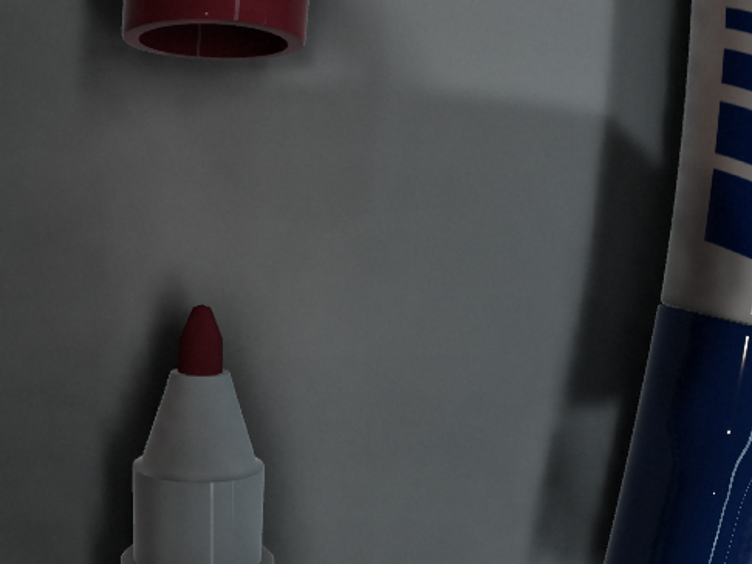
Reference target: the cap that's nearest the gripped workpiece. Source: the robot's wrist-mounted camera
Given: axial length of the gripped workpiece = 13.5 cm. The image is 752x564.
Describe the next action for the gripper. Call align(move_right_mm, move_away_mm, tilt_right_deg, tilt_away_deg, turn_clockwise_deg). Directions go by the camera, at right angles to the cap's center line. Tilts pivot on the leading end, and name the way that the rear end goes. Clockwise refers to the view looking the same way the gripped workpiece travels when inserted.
align(-0.3, -1.8, -1, 0, 0)
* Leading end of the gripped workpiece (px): [201, 304]
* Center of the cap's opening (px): [213, 41]
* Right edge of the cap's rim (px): [288, 46]
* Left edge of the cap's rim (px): [138, 39]
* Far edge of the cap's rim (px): [212, 57]
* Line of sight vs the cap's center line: 76 deg
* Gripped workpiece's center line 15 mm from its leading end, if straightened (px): [195, 468]
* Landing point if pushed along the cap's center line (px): [216, 46]
